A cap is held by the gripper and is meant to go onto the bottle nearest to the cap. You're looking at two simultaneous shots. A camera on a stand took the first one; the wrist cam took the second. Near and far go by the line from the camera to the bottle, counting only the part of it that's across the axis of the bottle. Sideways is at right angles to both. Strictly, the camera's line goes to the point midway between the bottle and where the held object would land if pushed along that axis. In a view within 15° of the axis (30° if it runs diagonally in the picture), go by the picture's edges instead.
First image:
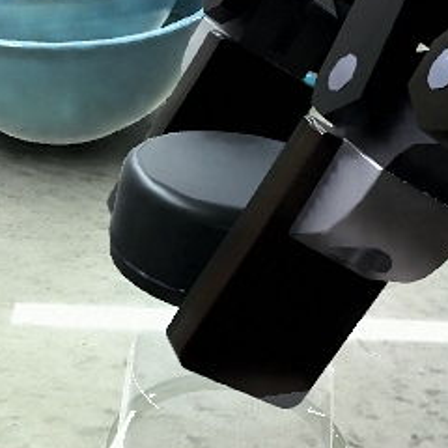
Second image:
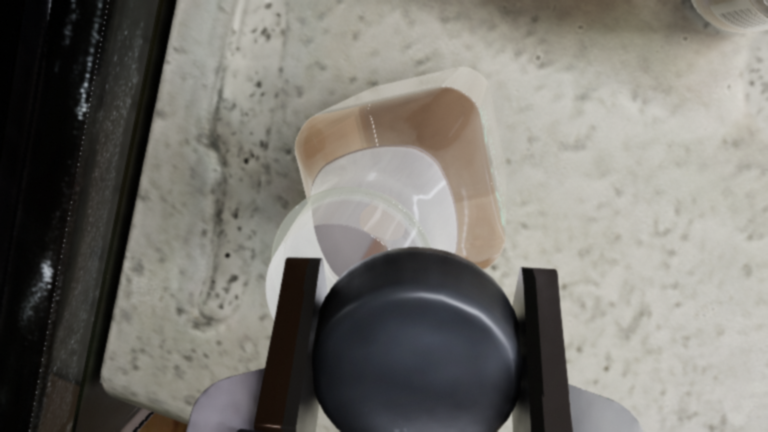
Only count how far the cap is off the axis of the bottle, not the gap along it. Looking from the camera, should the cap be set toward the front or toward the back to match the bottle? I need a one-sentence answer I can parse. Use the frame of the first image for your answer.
It should be set toward the front.

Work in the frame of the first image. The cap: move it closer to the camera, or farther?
Closer

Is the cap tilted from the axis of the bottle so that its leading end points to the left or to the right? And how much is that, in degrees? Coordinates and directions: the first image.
Left, 6 degrees

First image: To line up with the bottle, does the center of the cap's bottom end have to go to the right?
Yes

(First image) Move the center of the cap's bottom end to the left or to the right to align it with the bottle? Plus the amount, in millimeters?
Right, 1 mm

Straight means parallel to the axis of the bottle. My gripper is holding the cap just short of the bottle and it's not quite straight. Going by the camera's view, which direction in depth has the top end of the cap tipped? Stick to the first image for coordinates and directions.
Away from the camera

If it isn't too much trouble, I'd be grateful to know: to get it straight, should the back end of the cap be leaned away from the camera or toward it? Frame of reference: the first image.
Toward
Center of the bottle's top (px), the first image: (230, 359)
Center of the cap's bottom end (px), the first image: (228, 262)
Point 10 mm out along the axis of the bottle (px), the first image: (234, 305)
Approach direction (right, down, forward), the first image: [0.01, 0.83, 0.56]
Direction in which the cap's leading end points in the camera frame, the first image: [-0.12, 0.88, 0.46]
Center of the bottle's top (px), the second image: (335, 295)
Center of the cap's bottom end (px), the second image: (417, 334)
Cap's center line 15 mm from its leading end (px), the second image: (414, 379)
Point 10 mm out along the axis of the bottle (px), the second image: (324, 313)
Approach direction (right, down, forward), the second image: [0.16, -0.25, 0.96]
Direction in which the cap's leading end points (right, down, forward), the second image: [0.07, -0.39, 0.92]
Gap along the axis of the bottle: 5 mm
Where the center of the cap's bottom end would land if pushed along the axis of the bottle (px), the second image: (419, 324)
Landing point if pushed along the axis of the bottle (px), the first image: (226, 289)

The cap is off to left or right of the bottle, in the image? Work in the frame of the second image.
Right
